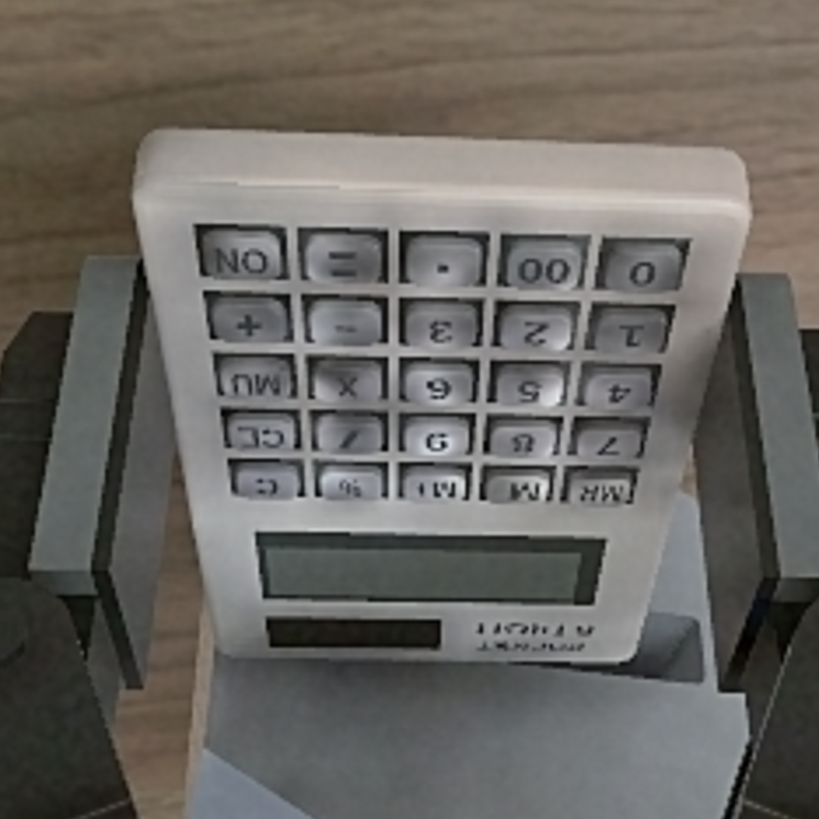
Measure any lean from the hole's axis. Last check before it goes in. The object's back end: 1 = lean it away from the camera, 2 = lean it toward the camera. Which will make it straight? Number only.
1
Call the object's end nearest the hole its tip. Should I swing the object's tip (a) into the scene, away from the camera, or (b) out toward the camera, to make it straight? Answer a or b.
b
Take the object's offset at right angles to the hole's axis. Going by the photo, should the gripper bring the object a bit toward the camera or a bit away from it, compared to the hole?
A bit away from the camera, 10.1 mm.
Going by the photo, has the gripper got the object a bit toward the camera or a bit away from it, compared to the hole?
A bit toward the camera, 10.1 mm.
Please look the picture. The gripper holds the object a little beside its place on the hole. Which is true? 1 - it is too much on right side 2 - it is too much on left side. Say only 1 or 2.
2
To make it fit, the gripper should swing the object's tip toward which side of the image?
Left
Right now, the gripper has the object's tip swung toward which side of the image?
Right
